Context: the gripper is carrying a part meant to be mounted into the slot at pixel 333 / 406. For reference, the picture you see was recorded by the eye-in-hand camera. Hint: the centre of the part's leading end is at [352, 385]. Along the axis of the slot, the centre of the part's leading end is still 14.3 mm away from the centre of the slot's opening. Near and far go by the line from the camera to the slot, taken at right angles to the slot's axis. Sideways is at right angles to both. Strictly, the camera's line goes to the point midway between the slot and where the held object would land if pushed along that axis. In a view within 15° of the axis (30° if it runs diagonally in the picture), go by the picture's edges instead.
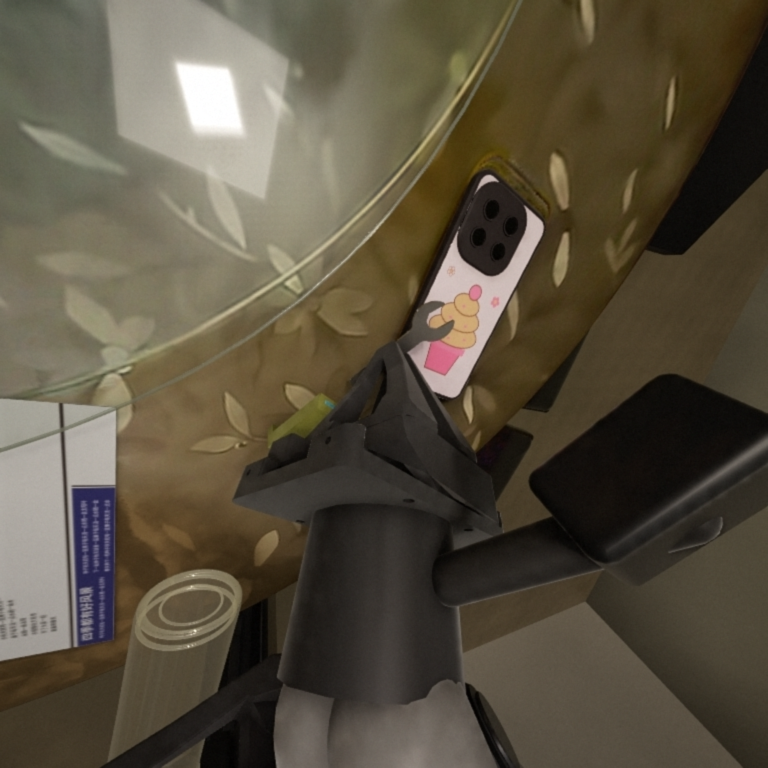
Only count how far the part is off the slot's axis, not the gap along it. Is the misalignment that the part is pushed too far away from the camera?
Yes
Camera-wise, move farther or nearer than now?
Nearer
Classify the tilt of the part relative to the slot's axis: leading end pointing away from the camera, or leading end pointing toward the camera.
toward
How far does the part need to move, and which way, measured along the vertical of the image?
3.3 mm toward the bottom
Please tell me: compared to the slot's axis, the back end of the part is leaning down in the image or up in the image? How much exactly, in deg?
0 deg
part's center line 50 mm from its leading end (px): [410, 339]
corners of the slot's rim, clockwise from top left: [326, 400], [339, 409], [339, 412], [325, 403]
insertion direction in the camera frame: [-0.73, 0.53, 0.43]
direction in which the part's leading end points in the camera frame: [-0.76, 0.57, 0.32]
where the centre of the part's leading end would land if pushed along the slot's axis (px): [338, 396]
